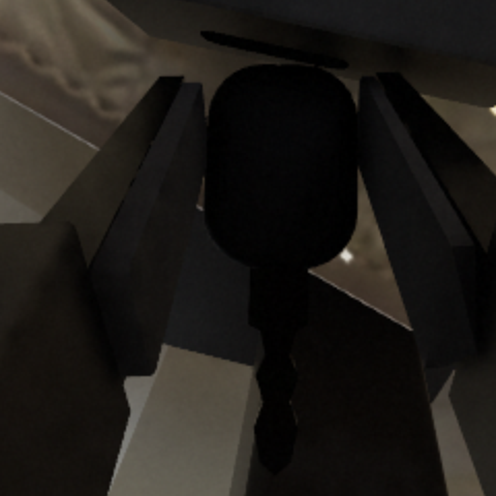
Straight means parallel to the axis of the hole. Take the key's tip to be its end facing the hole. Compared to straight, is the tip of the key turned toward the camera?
No
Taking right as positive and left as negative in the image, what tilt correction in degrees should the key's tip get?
10°
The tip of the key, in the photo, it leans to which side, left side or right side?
left
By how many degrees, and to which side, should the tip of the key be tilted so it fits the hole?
10° to the right
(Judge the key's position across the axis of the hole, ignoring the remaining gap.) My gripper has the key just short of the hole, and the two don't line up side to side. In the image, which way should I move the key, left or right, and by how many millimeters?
Left, 2 mm
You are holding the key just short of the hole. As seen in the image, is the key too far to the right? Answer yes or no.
Yes
